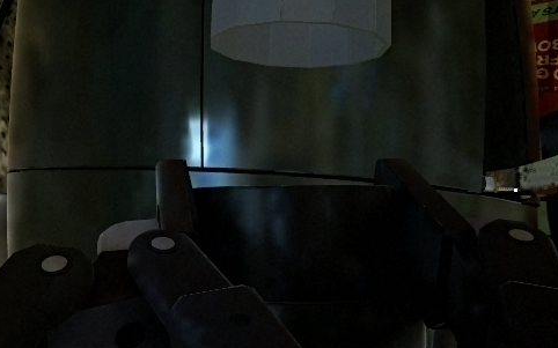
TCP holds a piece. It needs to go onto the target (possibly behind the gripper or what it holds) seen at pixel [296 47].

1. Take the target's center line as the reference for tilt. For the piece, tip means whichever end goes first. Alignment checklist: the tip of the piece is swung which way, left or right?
left

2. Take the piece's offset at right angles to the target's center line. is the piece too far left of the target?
yes

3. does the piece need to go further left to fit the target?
no

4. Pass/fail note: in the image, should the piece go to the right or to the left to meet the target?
To the right

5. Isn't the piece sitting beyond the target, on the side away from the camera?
Yes
